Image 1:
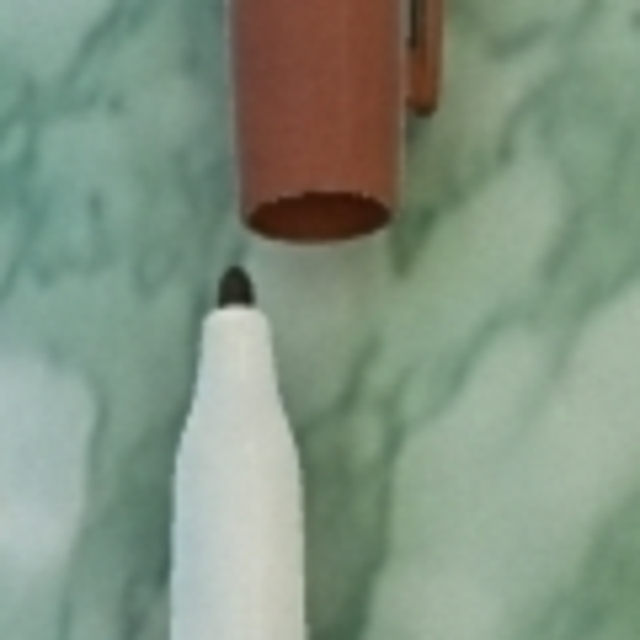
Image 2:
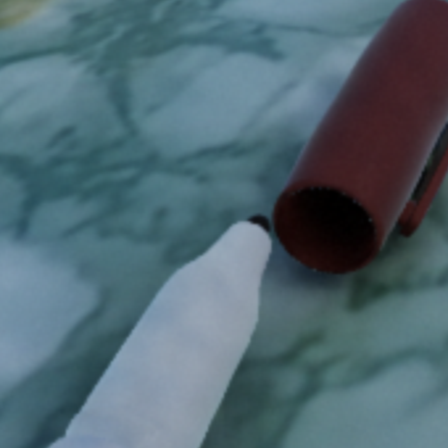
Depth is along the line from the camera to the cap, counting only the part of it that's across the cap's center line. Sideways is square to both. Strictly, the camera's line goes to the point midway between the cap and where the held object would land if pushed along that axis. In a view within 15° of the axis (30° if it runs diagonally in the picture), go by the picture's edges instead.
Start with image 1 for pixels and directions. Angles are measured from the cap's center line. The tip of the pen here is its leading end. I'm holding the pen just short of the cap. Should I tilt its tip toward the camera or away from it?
Toward the camera.

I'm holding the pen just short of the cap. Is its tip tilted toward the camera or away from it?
Away from the camera.

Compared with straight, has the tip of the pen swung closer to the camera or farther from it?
farther

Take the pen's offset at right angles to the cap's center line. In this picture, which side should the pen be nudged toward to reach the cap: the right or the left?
It should be nudged toward the right.

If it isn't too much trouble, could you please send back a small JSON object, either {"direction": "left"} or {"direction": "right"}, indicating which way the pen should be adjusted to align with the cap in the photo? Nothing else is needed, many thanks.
{"direction": "right"}
